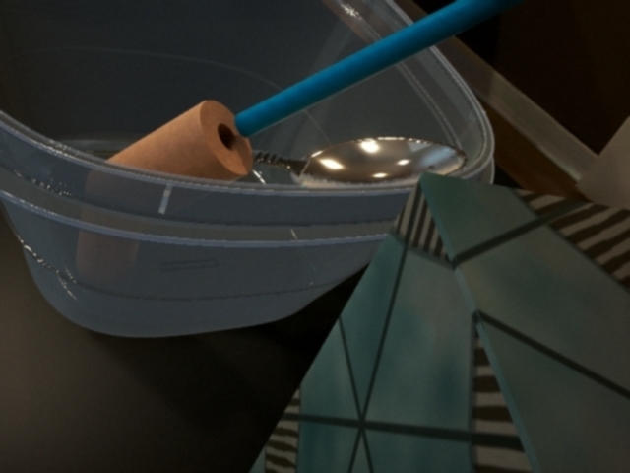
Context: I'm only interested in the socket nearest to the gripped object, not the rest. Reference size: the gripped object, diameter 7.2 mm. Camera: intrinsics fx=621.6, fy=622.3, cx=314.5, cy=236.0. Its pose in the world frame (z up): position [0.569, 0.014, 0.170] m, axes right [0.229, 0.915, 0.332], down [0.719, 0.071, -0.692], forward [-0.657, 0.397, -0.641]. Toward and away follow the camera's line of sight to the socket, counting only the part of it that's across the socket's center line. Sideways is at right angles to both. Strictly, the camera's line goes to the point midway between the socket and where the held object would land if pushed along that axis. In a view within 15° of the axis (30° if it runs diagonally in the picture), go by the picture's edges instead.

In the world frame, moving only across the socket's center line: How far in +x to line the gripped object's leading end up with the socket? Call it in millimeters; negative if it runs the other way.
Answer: +5
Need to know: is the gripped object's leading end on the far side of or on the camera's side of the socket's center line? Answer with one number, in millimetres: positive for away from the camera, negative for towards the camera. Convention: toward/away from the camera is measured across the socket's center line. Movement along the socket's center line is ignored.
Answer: +6
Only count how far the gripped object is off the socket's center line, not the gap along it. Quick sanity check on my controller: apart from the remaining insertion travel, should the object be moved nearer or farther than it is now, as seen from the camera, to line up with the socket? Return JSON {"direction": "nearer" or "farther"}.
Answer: {"direction": "nearer"}
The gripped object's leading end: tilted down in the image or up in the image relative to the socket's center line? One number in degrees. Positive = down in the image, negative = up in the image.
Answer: -2
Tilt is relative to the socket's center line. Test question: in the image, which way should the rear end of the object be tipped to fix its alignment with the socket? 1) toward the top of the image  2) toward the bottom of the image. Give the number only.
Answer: 1
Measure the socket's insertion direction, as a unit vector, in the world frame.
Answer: [-0.20, -0.57, -0.80]
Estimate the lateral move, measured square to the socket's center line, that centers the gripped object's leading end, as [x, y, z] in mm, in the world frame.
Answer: [4.8, -2.9, 0.9]
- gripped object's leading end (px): x=240, y=127
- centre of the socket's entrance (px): x=227, y=137
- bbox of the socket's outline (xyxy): [217, 123, 237, 151]
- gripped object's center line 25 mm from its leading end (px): x=313, y=90
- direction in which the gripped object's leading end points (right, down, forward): [-0.85, 0.33, 0.41]
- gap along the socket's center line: 2 mm
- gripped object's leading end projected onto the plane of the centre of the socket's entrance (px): x=234, y=130
